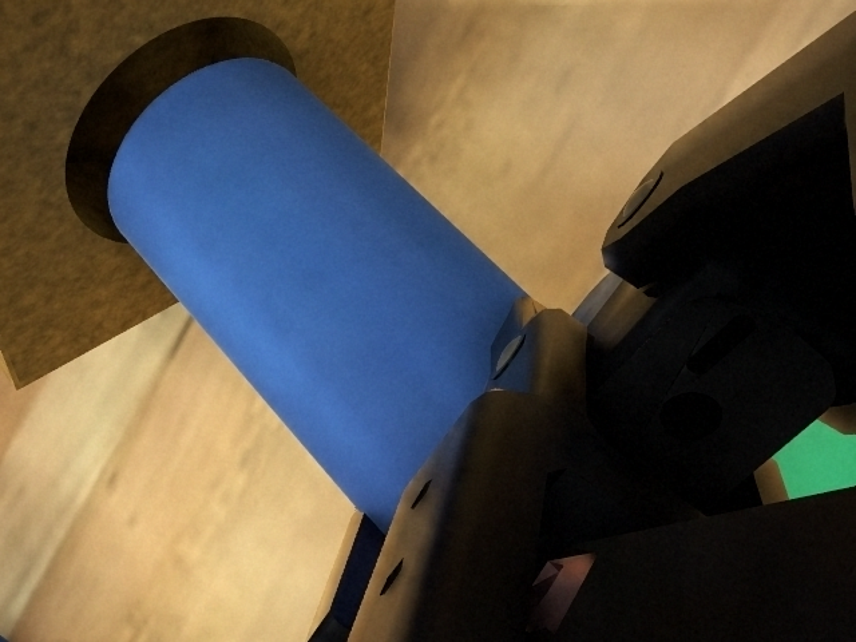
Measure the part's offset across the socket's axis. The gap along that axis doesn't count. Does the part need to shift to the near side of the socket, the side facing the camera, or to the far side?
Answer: near
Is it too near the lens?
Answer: No
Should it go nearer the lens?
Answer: Yes
